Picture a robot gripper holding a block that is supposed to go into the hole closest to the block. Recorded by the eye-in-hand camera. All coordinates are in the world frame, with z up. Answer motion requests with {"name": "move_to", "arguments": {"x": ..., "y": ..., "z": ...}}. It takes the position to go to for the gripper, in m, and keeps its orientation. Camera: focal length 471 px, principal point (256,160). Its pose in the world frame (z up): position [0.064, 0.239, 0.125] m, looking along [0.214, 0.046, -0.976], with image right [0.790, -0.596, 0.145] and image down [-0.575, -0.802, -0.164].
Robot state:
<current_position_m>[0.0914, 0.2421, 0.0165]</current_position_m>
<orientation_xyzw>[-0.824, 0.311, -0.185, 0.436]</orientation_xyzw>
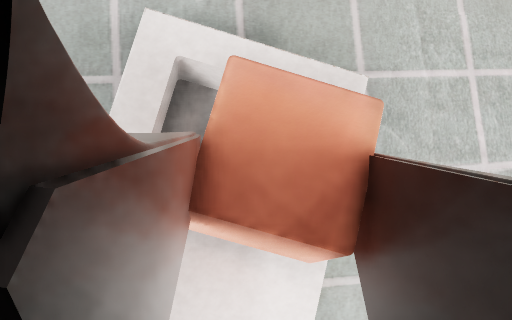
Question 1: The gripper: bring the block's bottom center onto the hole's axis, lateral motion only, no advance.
{"name": "move_to", "arguments": {"x": 0.0905, "y": 0.2609, "z": 0.0165}}
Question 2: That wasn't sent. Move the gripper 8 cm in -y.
{"name": "move_to", "arguments": {"x": 0.0914, "y": 0.1621, "z": 0.0165}}
